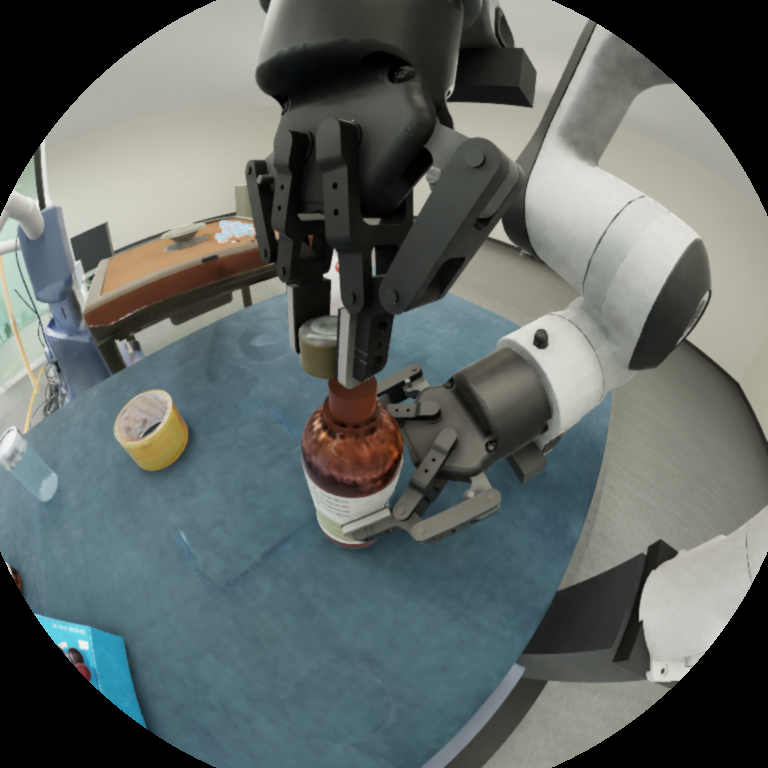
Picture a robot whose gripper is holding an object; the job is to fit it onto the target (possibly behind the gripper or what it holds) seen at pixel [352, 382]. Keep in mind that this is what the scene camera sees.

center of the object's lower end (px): (331, 359)
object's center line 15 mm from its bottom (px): (329, 333)
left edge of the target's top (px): (327, 382)
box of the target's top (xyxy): [328, 367, 377, 400]
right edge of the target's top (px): (377, 382)
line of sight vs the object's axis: 54°
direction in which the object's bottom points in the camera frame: [-0.07, 0.76, 0.65]
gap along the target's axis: 10.2 mm
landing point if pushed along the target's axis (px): (331, 375)

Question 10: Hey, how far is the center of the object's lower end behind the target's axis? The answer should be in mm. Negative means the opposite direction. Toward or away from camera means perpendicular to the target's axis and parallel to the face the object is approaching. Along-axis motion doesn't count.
+6.0

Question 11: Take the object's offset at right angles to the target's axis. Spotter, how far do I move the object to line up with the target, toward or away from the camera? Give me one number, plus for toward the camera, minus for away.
+6.0 mm
